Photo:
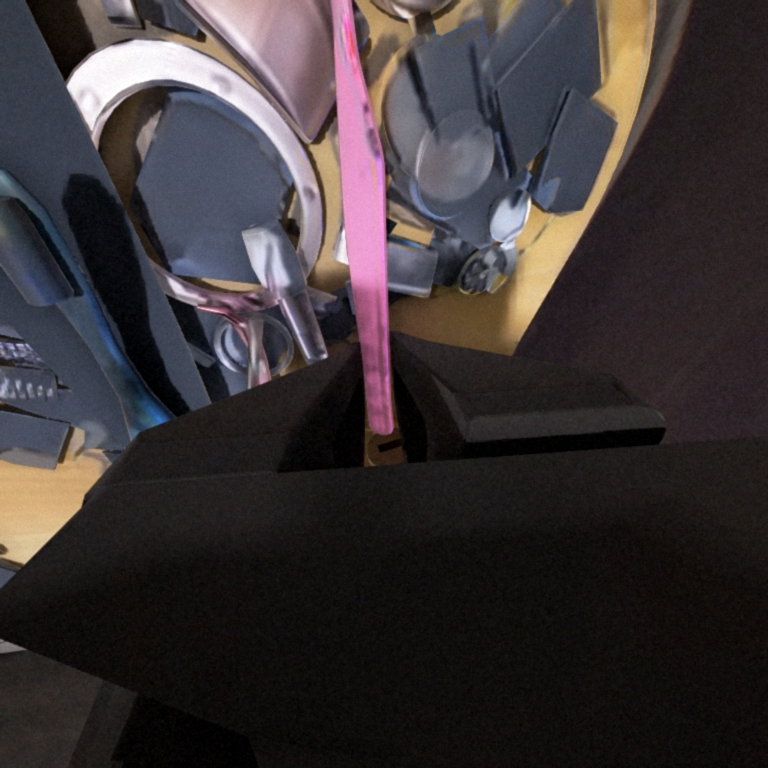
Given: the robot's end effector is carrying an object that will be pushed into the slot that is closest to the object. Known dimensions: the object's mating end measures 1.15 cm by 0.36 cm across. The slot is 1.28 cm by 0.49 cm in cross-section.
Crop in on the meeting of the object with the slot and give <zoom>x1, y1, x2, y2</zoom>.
<zoom>330, 360, 460, 490</zoom>
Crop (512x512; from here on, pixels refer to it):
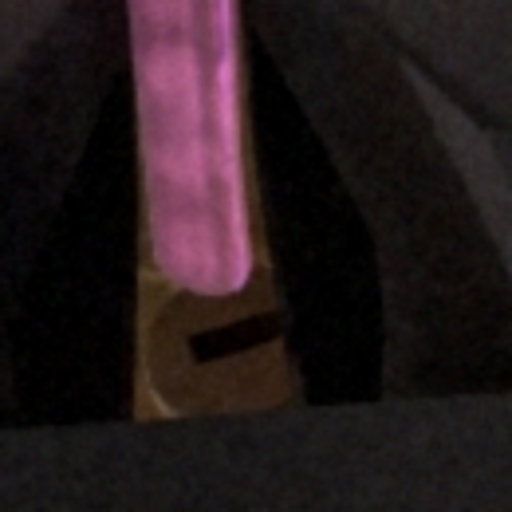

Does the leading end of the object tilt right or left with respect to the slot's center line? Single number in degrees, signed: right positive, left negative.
-11.0

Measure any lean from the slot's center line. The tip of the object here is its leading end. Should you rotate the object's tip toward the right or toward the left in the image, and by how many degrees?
Toward the right, 11.0°

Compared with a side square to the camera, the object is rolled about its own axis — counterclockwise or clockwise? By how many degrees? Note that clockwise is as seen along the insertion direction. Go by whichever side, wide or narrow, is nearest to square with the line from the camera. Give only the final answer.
Clockwise, 25.7°

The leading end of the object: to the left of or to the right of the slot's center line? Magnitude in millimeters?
Left, 1.8 mm

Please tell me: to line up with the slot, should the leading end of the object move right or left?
Right

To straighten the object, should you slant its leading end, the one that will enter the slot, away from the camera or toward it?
toward

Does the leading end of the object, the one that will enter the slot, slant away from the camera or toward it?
away

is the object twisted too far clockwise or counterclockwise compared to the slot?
clockwise

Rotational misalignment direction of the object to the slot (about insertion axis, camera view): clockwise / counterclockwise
clockwise

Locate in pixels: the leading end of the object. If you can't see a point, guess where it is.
(201,287)

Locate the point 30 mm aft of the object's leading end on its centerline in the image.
(186,83)

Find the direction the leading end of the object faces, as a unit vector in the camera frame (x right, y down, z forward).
[0.04, 0.77, 0.63]

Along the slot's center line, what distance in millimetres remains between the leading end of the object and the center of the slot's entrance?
9.8 mm

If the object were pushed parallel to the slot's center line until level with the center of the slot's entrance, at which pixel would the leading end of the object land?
(221,341)
